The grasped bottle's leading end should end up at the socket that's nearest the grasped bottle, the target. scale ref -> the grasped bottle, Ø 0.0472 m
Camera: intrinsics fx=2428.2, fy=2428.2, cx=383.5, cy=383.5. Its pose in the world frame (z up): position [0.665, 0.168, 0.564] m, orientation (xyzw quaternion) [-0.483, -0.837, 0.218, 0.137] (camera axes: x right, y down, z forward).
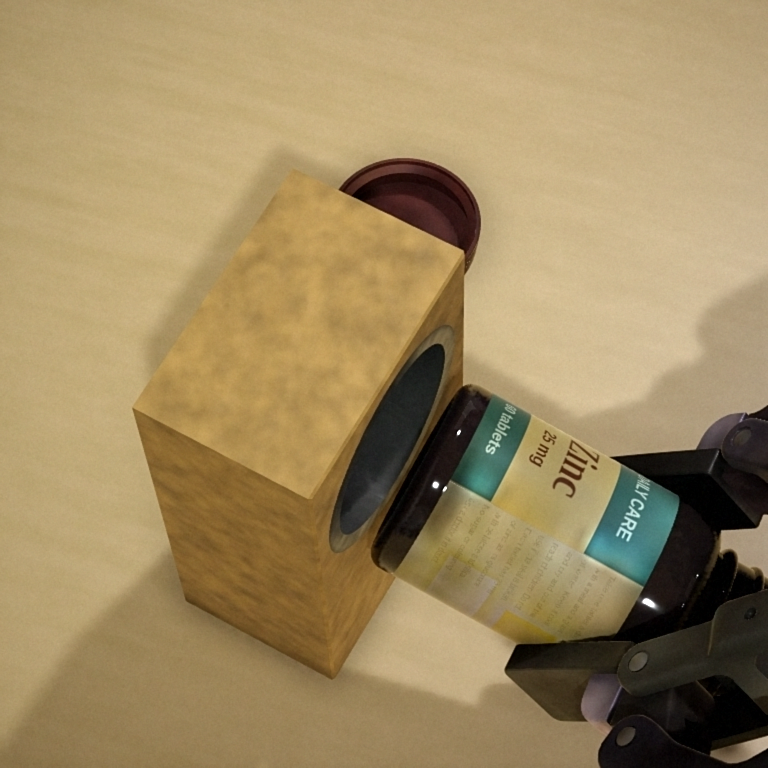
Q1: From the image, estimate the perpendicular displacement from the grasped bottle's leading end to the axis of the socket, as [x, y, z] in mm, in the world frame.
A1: [-0.5, 0.0, 7.3]
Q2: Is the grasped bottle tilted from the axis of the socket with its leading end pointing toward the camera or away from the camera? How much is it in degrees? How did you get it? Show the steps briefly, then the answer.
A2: If it were straight, the grasped bottle would be seen about 78° from end-on
It's seen about 92° from end-on
Its rear end leans 92 - 78 = 14° away from the camera, so its leading end points toward the camera
=> 14 degrees toward
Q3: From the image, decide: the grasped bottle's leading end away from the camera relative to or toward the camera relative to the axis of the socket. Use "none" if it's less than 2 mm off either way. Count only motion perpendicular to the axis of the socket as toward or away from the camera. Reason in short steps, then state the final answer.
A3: Leading end at (414, 468), socket at (393, 439)
Gap along the axis ≈ 6.0 mm
Pushed straight in, it lands at (391, 456)
Its miss has a component of 6.2 px away from the camera
Scale that way ≈ 0.97 px/mm
Offset = 6.2 / 0.97 = 6.4 mm
=> Away
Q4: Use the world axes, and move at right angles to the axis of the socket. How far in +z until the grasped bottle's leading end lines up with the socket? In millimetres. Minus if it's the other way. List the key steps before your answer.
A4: Move down in the image ≈ -3.6 mm, along [0.90, 0.00, -0.43]
Move away from the camera ≈ -6.4 mm, along [-0.43, 0.00, -0.90]
z: -3.6 × -0.43 + -6.4 × -0.9 = 7.3 mm
=> 7.3
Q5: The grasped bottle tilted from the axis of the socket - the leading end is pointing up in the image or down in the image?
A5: Up
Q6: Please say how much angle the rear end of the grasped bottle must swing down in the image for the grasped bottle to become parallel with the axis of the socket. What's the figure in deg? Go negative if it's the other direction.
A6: -2
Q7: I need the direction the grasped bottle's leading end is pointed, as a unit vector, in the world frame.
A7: [0.07, -0.97, 0.23]
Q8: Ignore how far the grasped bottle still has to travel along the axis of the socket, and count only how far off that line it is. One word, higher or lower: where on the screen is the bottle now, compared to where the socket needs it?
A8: lower
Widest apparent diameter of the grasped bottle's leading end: 200 px
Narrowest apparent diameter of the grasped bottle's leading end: 8 px
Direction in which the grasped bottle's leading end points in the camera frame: [-0.87, -0.48, -0.01]
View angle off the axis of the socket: 77 degrees
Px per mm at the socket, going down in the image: 4.5
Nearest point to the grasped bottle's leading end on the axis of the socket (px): (416, 451)
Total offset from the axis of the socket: 7.3 mm
